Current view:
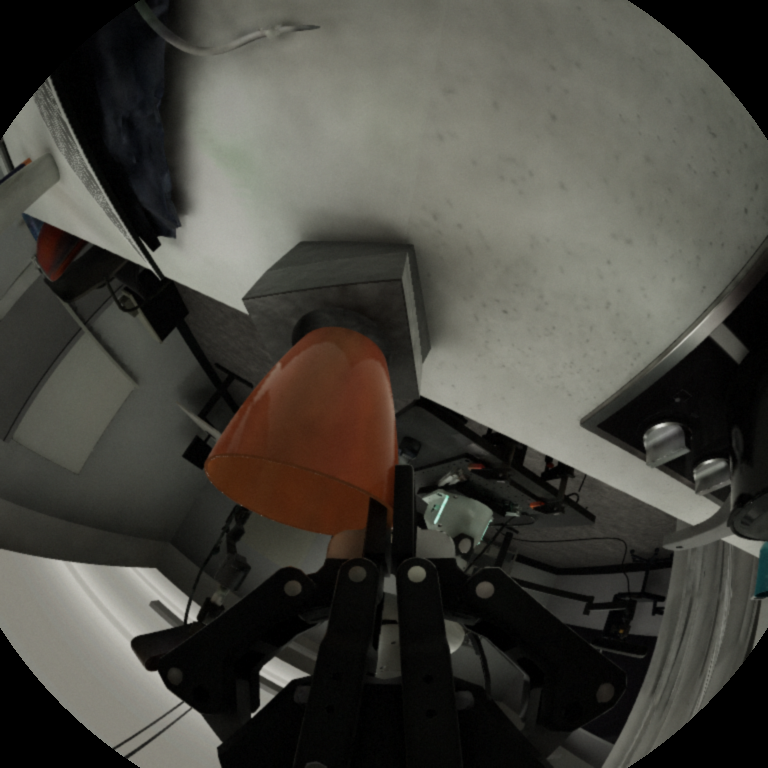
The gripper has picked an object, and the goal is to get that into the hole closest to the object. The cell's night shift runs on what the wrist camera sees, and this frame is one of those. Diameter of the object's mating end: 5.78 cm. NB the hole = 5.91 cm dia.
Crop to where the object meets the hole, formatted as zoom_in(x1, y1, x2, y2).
zoom_in(140, 200, 500, 560)
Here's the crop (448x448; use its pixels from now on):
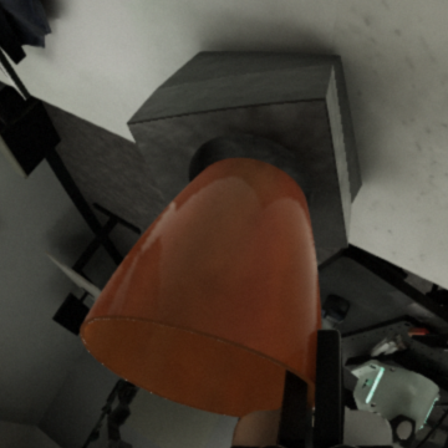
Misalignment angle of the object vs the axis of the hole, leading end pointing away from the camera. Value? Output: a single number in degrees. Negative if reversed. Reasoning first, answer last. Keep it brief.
If it were straight, the object would be seen about 46° from end-on
It's seen about 46° from end-on
Its back end leans 46 - 46 = 0°
=> 0
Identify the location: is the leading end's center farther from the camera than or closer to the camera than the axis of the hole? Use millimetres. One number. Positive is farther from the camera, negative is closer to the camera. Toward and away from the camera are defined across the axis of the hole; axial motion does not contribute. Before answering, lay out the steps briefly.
Leading end at [250, 202], hole at [249, 187]
Gap along the axis ≈ 13.9 mm
Pushed straight in, it lands at [257, 181]
Its miss has a component of 8.8 px closer to the camera
Scale that way ≈ 1.59 px/mm
Offset = 8.8 / 1.59 = 5.5 mm
=> -5.5
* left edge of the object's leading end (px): [196, 183]
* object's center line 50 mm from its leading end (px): [218, 302]
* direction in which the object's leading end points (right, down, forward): [0.14, -0.73, 0.67]
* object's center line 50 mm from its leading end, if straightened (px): [217, 302]
